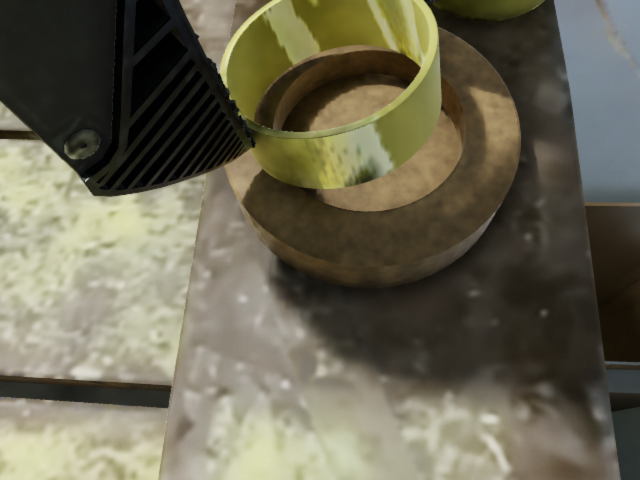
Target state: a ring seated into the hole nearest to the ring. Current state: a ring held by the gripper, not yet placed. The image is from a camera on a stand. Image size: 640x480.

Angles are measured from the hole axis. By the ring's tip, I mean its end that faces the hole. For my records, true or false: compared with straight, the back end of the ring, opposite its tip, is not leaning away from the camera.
False
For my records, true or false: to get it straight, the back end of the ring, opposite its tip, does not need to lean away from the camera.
True
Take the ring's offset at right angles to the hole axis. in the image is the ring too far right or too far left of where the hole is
too far left
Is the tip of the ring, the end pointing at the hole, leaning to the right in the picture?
Yes
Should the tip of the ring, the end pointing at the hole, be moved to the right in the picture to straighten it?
No
